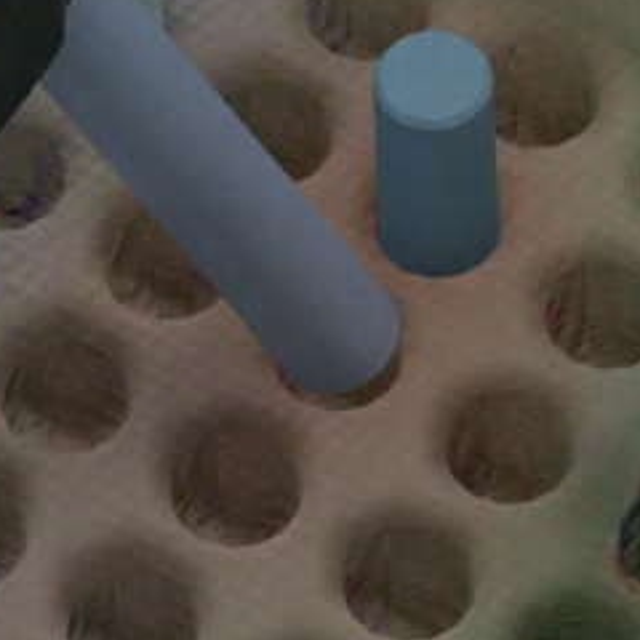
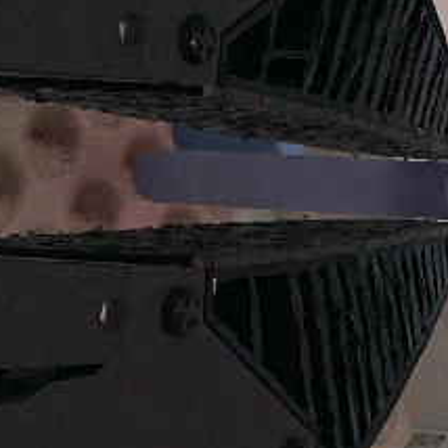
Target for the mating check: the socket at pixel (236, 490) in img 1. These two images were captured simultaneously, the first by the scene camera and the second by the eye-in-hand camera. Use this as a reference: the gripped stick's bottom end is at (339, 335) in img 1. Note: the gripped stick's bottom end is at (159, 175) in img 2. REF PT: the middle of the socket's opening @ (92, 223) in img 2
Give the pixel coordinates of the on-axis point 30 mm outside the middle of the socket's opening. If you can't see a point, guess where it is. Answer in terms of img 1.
(218, 248)
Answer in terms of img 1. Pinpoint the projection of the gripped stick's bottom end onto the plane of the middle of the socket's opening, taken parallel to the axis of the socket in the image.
(340, 356)
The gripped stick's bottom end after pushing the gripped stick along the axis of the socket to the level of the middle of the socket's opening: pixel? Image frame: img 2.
(144, 175)
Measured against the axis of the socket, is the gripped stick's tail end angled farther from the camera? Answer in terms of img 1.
no
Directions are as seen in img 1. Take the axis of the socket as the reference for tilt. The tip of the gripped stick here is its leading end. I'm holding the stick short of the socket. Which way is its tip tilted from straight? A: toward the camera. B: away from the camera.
B
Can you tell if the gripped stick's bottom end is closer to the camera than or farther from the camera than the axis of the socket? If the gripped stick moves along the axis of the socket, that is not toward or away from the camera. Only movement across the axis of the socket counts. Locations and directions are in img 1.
farther
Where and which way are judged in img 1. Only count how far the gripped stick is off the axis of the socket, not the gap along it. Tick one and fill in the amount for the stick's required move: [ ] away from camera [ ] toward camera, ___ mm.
Toward camera, 10 mm
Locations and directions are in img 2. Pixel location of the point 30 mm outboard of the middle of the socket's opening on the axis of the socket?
(272, 234)
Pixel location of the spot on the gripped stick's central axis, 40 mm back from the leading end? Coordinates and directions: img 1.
(119, 78)
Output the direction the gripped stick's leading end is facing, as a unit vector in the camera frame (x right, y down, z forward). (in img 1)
[0.36, 0.40, 0.84]
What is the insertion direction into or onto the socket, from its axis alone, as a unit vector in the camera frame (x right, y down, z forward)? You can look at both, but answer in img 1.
[0.04, 0.52, 0.85]
